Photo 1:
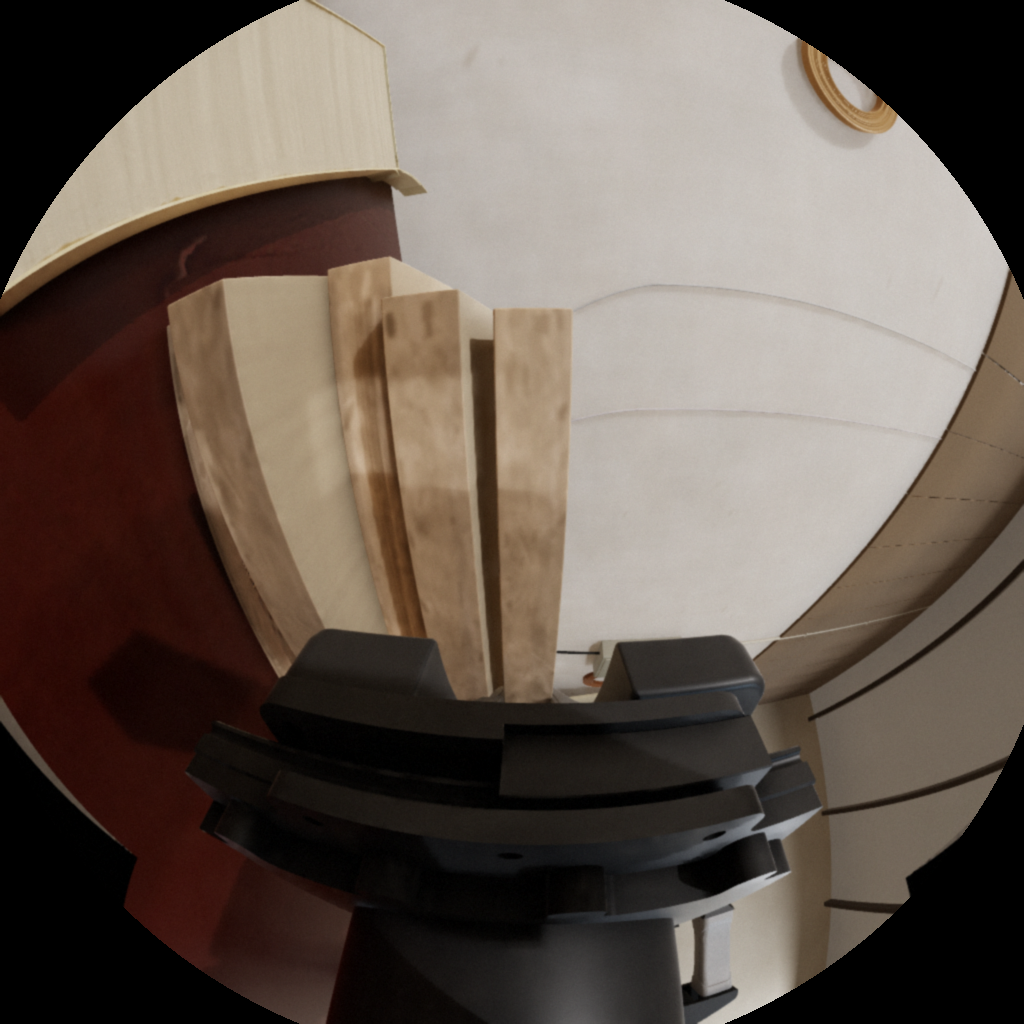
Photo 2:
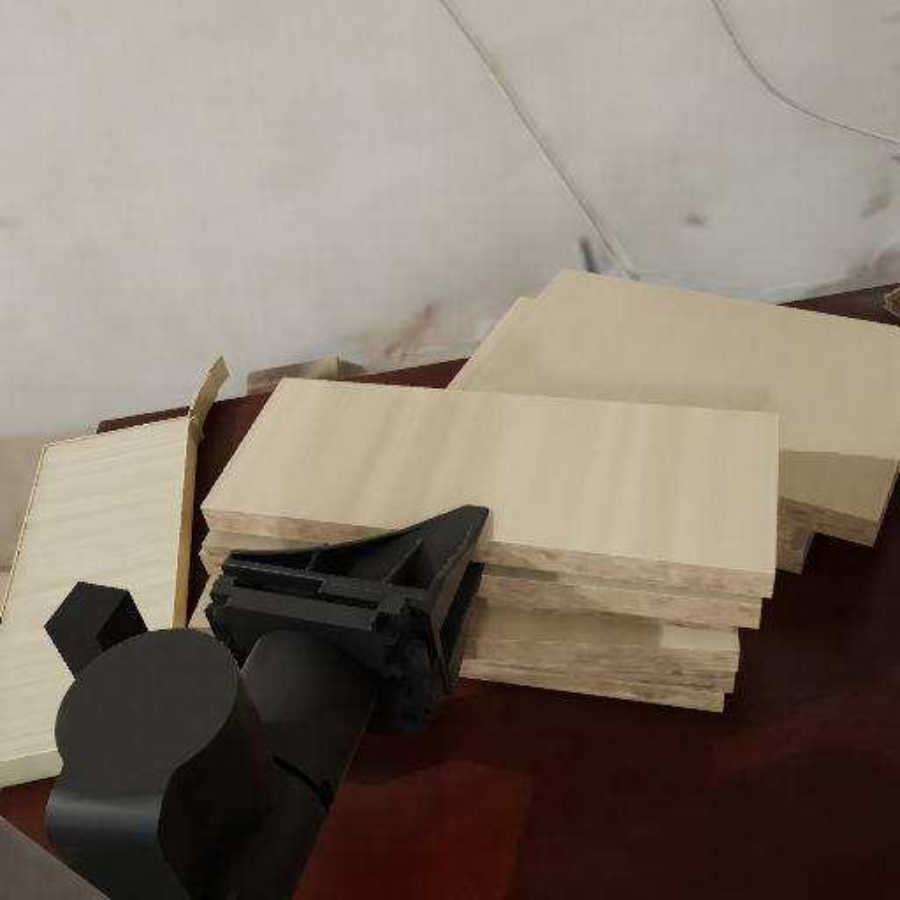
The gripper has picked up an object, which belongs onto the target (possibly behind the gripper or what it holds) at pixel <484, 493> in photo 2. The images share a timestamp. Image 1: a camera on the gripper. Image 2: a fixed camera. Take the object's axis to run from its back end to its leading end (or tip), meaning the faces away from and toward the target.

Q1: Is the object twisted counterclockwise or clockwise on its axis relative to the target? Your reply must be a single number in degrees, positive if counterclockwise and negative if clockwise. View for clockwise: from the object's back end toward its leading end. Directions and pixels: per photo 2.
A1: -1

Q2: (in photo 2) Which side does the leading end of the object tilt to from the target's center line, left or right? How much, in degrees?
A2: 1° left

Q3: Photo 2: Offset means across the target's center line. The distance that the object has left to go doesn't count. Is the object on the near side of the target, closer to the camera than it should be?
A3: No

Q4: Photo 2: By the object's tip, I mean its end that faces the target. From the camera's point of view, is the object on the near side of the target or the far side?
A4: The far side.

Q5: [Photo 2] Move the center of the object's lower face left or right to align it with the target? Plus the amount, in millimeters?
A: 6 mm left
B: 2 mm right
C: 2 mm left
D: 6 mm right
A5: A
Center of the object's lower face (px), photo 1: [513, 635]
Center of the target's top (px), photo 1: [504, 634]
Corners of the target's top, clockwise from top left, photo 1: [458, 286], [504, 317], [516, 707], [506, 833]
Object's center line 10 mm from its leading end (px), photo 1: [534, 636]
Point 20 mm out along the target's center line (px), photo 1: [546, 635]
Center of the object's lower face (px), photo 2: [493, 483]
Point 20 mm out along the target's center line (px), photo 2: [479, 465]
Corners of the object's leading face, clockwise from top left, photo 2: [289, 399], [777, 438], [771, 598], [209, 529]
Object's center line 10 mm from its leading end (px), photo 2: [491, 469]
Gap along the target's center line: 4 mm
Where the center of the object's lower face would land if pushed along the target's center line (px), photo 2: [494, 489]
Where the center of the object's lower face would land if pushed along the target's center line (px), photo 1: [505, 635]
